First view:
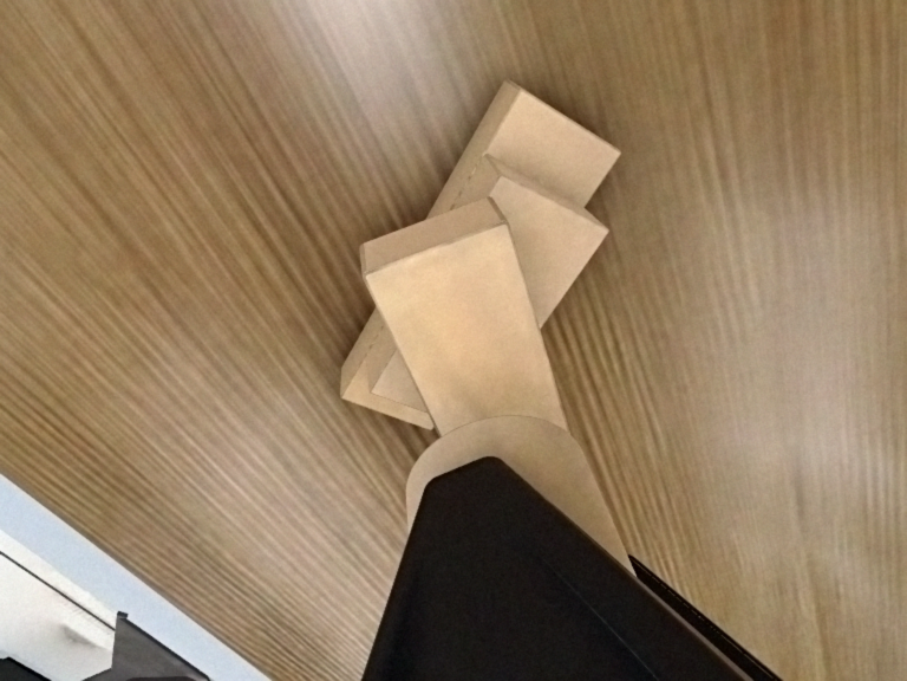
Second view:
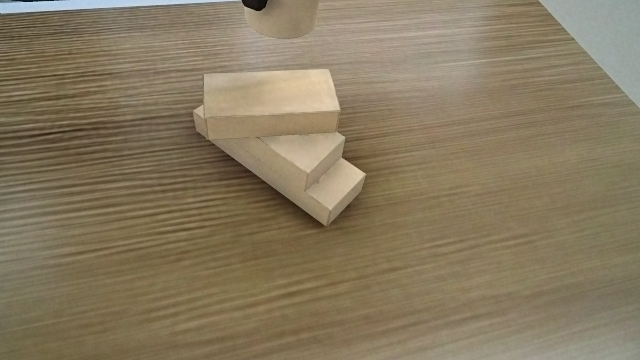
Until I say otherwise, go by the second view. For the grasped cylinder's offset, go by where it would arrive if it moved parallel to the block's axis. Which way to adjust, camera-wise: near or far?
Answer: Near.

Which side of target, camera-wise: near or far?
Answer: Far.

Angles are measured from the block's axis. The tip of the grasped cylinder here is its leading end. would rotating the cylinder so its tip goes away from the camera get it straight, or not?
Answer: yes

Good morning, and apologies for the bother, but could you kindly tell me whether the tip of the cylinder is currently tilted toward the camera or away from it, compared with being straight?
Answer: Toward

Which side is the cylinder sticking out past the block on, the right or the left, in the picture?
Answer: right

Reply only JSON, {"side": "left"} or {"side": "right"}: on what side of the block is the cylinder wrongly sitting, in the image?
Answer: {"side": "right"}
